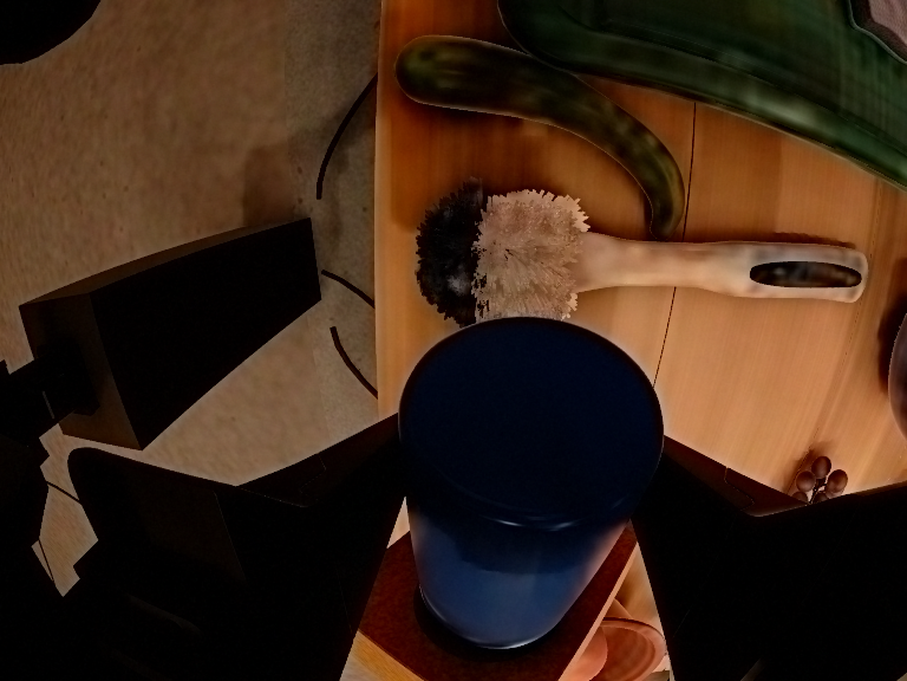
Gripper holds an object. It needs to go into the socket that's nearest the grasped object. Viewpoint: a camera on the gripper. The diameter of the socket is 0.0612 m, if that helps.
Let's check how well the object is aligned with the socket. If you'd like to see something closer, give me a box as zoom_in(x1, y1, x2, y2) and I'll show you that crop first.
zoom_in(280, 151, 810, 681)
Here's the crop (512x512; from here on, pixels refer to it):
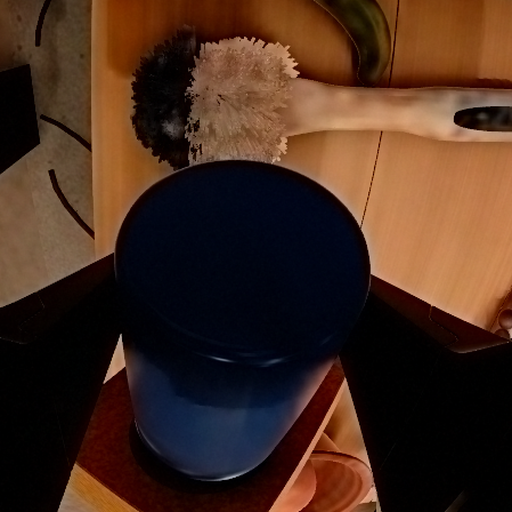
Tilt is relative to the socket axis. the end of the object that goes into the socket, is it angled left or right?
left
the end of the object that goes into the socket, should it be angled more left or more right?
right
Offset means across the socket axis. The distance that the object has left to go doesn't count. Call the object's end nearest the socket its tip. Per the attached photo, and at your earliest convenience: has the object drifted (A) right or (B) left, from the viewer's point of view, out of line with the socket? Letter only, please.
A
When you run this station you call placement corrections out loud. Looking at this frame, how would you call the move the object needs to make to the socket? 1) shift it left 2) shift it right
1
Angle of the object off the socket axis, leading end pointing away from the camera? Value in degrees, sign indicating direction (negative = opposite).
20
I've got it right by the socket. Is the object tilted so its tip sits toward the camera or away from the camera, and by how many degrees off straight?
Tip away from the camera, 20°
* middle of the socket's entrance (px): (202, 431)
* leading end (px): (210, 408)
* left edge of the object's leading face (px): (135, 401)
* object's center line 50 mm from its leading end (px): (222, 360)
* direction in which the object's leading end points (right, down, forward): [0.02, 0.74, 0.67]
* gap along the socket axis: 16.8 mm
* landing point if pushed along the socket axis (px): (208, 431)
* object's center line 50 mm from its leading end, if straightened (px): (218, 315)
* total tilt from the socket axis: 20°
